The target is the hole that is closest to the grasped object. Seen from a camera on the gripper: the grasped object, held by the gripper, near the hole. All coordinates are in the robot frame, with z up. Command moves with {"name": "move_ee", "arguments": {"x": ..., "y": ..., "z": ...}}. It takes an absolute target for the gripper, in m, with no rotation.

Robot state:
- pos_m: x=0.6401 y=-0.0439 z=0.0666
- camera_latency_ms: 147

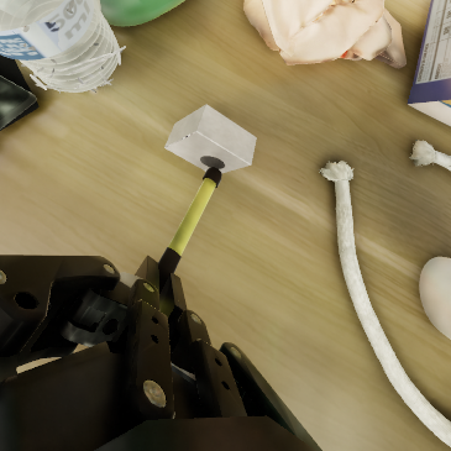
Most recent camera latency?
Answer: 147 ms
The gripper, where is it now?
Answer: x=0.6401 y=-0.0439 z=0.0666
